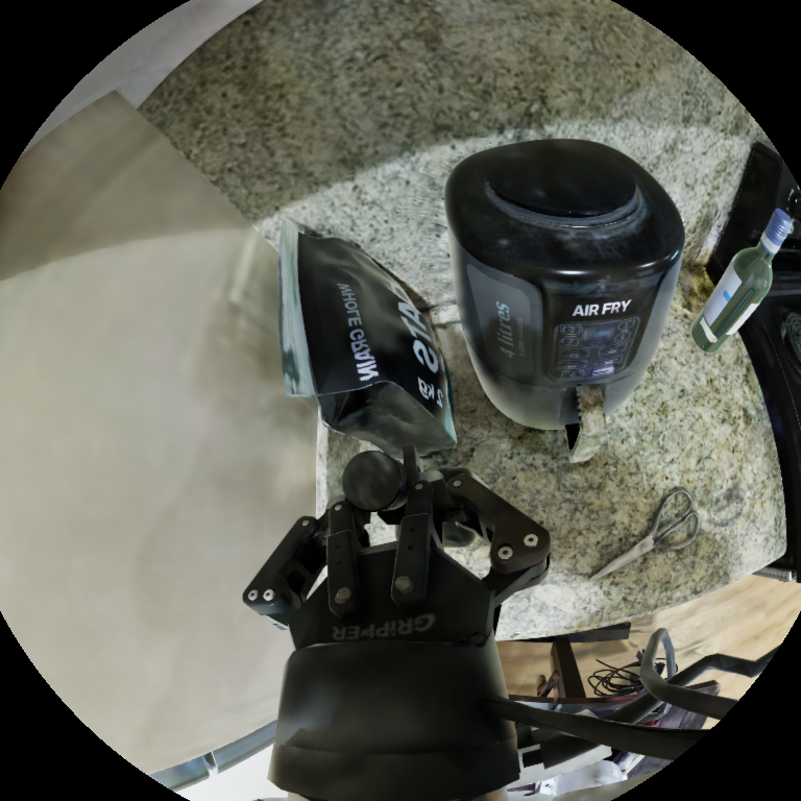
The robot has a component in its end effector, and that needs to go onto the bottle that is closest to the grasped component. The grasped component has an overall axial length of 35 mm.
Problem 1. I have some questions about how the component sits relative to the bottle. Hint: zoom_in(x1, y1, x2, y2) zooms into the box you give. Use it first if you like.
zoom_in(320, 410, 440, 530)
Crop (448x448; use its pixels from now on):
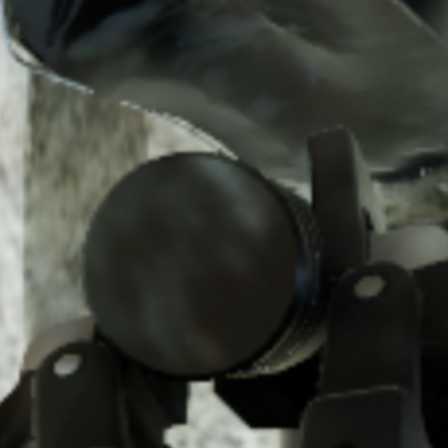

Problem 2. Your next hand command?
Swing the component's tail end 10° away from the viewer, pivoting on its leading end. Move the component 13.2 mm toward the bottom of the picture. Then guide it straight on.
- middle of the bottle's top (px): (274, 361)
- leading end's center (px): (252, 278)
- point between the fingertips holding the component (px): (246, 204)
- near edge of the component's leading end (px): (347, 290)
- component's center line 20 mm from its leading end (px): (219, 271)
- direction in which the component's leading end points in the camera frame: [0.19, 0.31, 0.93]
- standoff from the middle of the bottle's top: 15.8 mm
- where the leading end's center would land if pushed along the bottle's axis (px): (289, 286)
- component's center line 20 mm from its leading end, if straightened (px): (196, 265)
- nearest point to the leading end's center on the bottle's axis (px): (236, 359)
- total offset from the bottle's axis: 13.2 mm
